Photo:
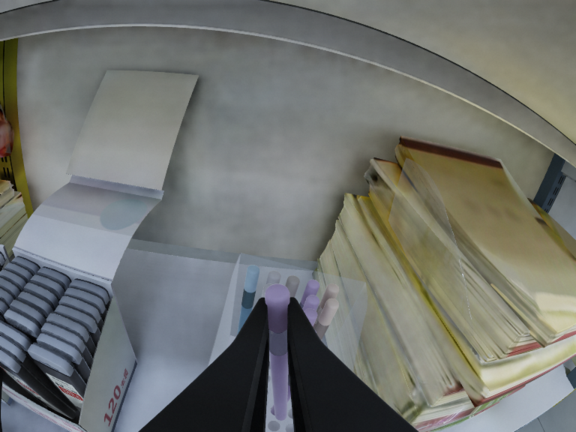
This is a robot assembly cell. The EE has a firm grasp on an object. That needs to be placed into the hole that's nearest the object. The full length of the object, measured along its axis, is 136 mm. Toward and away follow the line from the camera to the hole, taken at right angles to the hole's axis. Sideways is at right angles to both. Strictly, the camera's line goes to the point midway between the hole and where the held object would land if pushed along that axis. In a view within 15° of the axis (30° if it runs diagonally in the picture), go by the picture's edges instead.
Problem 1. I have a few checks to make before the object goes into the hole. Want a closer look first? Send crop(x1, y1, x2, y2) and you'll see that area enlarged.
crop(220, 332, 320, 432)
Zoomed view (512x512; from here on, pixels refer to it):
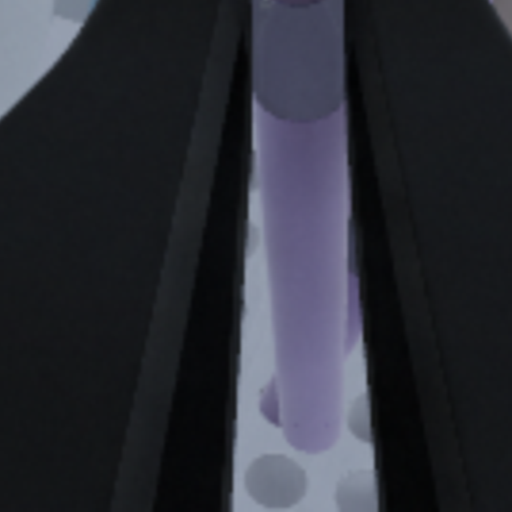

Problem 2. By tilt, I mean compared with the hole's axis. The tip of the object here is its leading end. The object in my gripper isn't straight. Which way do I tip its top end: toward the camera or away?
Away from the camera.

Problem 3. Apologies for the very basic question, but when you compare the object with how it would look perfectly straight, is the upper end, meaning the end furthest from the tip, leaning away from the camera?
No

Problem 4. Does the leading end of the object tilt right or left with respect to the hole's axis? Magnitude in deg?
right, 10 degrees

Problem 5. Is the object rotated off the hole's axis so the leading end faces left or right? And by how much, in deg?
right, 10 degrees

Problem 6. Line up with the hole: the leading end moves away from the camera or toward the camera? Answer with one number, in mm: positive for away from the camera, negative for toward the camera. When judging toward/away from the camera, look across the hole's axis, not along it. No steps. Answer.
-3.4

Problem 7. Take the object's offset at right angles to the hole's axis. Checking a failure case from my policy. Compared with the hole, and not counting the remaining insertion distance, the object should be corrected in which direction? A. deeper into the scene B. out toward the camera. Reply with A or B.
B
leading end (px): x=312, y=428
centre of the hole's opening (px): x=276, y=480
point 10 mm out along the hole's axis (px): x=288, y=461
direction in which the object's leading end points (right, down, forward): [-0.01, 0.85, 0.53]
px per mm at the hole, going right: 6.7
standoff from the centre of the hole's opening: 18.0 mm
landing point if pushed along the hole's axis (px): x=289, y=465
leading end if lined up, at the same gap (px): x=298, y=445
